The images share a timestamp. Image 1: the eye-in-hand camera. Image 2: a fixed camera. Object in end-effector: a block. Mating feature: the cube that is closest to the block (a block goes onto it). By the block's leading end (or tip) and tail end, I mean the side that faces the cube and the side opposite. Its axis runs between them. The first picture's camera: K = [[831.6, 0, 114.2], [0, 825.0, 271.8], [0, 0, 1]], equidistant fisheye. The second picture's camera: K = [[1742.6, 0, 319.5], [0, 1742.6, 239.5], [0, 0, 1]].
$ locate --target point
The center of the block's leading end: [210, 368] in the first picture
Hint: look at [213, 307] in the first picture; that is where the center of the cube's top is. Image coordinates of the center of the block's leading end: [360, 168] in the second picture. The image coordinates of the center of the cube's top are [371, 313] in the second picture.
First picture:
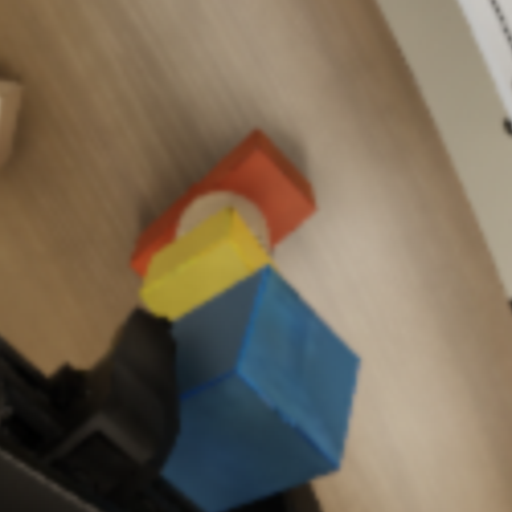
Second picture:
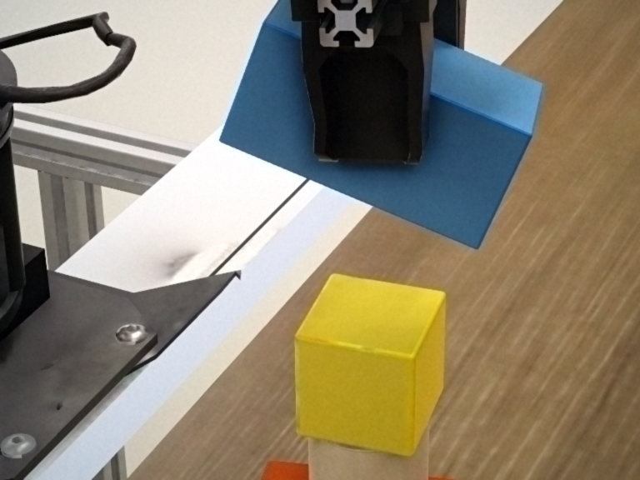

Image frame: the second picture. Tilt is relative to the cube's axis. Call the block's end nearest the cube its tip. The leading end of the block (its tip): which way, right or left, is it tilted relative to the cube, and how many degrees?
Left, 20°
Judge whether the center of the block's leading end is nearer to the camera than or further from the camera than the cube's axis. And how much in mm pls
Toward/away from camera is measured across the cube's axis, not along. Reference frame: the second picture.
0.5 mm nearer
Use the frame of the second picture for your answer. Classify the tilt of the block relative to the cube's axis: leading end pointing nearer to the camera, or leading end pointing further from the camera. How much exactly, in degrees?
1 degree nearer
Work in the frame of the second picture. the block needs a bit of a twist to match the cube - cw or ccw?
cw
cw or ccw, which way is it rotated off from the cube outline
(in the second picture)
ccw
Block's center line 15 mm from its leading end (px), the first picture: [192, 416]
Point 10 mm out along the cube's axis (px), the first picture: [211, 323]
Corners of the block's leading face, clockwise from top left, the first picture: [79, 373], [269, 262], [361, 359], [164, 448]
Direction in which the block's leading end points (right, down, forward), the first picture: [0.33, -0.60, 0.73]
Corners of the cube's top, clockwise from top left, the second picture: [330, 271], [448, 290], [416, 358], [291, 336]
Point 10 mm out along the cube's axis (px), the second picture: [372, 277]
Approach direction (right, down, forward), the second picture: [0.01, 0.85, 0.52]
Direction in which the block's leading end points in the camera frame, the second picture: [-0.34, 0.81, 0.48]
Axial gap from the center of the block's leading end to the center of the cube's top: 39.2 mm
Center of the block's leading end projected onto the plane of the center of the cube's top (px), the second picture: [360, 314]
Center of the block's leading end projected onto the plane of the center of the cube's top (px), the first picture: [218, 299]
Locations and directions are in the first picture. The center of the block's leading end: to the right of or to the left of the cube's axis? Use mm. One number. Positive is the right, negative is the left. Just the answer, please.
+1.0
